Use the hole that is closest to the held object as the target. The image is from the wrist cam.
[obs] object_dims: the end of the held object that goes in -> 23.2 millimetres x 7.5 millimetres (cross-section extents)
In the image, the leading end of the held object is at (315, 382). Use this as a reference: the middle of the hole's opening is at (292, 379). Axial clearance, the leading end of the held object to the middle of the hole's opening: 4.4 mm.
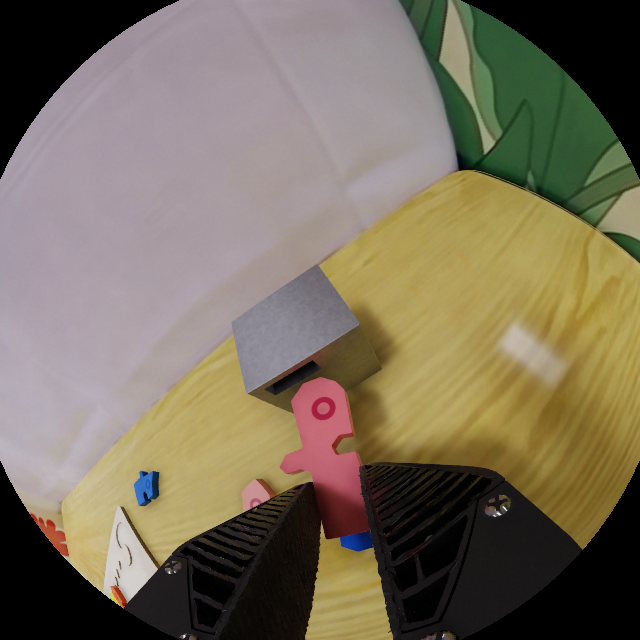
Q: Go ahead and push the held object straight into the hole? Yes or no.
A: No. Swing the held object's rear end 10° right, pivoting on its leading end. Turn it 8° counterclockwise, as seen from its rear end. Shift the held object 8.4 mm left and 3.1 mm to the near side. Then slide it straight in.
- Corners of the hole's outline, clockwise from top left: (263, 389), (312, 360), (321, 368), (275, 395)
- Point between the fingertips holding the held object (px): (340, 482)
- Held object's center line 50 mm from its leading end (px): (343, 495)
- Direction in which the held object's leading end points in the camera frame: [-0.22, -0.71, 0.67]
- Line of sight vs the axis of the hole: 60°
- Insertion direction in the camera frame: [-0.37, -0.67, 0.64]
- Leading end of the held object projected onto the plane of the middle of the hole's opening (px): (311, 375)
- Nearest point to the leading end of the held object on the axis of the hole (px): (296, 387)
